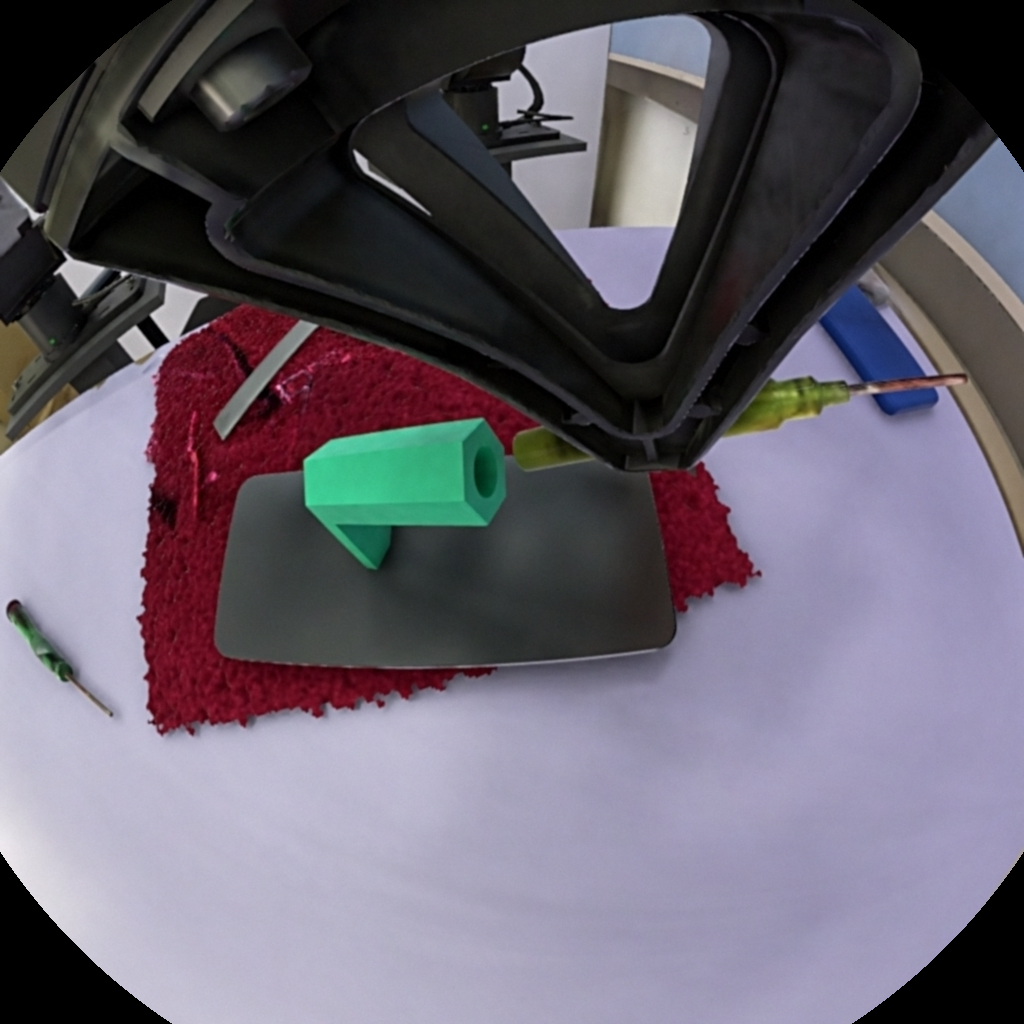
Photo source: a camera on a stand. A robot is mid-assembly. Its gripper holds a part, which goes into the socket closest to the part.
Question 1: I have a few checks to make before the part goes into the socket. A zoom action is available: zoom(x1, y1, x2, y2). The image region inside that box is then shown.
zoom(450, 390, 590, 530)
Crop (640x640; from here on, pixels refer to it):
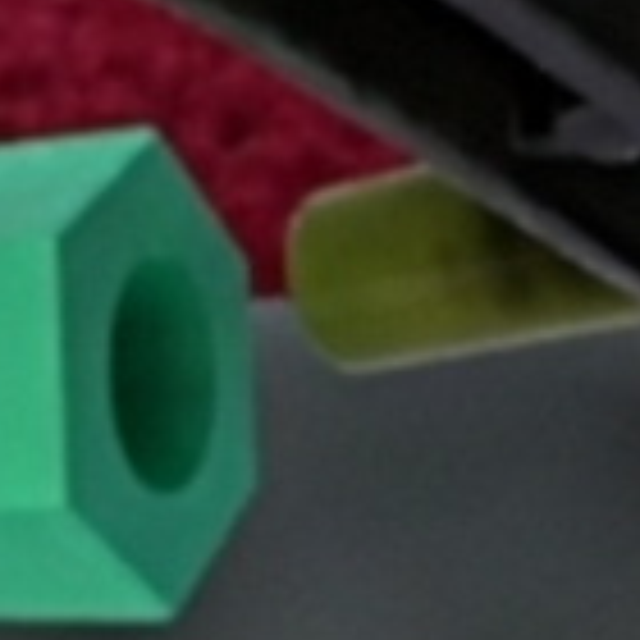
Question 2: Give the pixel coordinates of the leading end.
(336, 282)
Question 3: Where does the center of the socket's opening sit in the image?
(164, 373)
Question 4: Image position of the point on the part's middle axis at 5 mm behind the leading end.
(434, 261)
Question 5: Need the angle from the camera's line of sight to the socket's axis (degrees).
63
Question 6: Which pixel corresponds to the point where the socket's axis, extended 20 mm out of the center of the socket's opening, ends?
(629, 350)
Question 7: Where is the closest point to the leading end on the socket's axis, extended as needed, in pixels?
(299, 365)
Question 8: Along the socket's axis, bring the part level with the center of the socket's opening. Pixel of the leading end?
(207, 291)
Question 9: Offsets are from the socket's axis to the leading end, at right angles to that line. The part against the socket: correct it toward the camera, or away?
toward the camera
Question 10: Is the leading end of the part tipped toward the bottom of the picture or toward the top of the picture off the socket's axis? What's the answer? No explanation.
Down
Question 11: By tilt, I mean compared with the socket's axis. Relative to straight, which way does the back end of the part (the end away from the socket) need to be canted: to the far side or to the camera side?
Far side
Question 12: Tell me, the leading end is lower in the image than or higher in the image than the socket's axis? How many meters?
0.0034 m higher
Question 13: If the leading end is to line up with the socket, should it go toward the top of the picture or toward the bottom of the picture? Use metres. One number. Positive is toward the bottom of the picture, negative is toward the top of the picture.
0.0034
